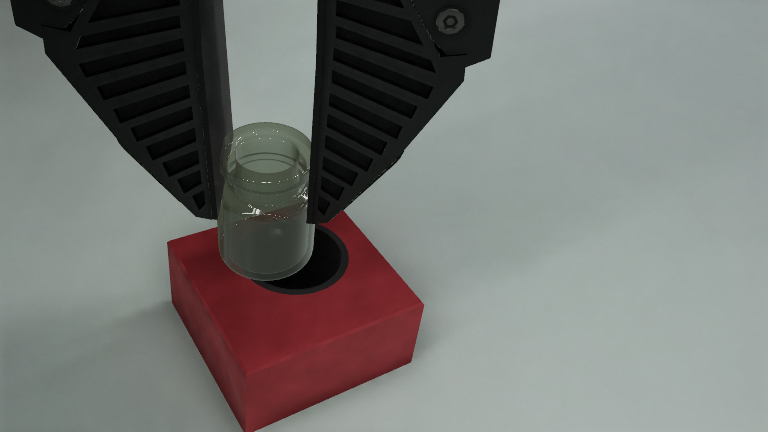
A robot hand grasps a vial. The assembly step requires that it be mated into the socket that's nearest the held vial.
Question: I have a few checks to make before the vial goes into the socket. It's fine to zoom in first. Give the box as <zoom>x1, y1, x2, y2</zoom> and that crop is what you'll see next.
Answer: <zoom>150, 90, 380, 320</zoom>
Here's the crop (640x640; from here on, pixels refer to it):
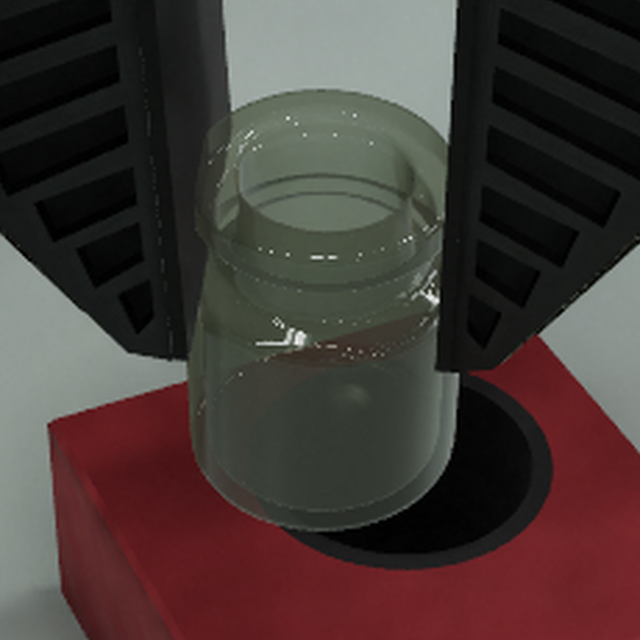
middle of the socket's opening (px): (401, 459)
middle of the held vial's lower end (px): (324, 434)
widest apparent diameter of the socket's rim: 266 px
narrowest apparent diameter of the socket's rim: 181 px
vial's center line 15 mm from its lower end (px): (324, 304)
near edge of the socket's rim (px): (398, 554)
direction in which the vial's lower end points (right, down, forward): [-0.11, 0.70, 0.70]
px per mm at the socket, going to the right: 11.8
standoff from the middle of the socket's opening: 4.0 mm
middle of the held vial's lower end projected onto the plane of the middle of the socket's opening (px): (322, 469)
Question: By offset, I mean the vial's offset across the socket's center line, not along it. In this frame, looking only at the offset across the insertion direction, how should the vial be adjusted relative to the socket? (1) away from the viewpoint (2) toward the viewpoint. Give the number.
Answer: 1
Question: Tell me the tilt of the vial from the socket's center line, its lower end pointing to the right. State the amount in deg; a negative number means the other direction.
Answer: 1
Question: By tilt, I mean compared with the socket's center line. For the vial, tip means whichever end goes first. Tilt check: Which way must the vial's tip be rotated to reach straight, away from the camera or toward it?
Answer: The tip must be rotated 5° toward the camera.
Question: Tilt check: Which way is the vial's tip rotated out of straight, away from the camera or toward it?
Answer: The tip is rotated 5° away from the camera.
